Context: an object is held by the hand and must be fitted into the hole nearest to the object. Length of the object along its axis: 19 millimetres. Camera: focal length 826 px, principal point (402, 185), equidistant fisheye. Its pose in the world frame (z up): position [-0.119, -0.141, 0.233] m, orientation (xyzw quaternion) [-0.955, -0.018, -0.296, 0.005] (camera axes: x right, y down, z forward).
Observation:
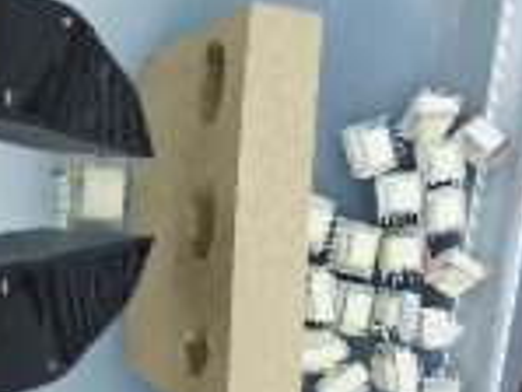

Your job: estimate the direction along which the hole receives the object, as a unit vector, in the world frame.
[1.00, -0.03, 0.00]
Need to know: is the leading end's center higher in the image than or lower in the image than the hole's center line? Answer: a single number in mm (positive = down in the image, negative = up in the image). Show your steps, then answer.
Leading end at (121, 195), hole at (202, 215)
Gap along the axis ≈ 18.1 mm
Pushed straight in, it lands at (191, 200)
Its miss has a component of 15.1 px up in the image
Scale that way ≈ 4.13 px/mm
Offset = 15.1 / 4.13 = 3.7 mm
=> -3.7
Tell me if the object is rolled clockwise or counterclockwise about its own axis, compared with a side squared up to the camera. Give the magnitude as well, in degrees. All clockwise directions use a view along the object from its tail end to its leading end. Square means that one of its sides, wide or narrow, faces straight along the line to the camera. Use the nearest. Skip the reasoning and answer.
0°
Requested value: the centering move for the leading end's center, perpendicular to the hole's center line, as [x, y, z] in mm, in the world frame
[-0.1, -3.6, 7.9]
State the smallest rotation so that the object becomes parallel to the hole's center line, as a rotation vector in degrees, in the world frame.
[0, -8, 0]
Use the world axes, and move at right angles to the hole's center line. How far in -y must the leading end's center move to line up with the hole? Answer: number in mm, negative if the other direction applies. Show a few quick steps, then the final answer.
Move down in the image ≈ 3.6 mm, along [-0.03, -1.00, 0.01]
Move away from the camera ≈ -7.9 mm, along [0.00, -0.01, -1.00]
y: 3.6 × -1.0 + -7.9 × -0.01 = -3.5 mm
=> 3.5
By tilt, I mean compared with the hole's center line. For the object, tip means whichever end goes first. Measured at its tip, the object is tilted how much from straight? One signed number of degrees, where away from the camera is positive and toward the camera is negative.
+8°
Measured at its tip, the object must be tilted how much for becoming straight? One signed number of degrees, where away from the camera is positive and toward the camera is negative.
-8°
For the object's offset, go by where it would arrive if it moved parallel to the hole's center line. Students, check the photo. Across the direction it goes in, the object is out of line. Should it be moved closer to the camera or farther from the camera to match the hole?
Closer
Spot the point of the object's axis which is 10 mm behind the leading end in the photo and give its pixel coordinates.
(82, 192)
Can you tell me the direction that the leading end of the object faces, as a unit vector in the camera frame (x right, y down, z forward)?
[0.73, 0.06, 0.68]
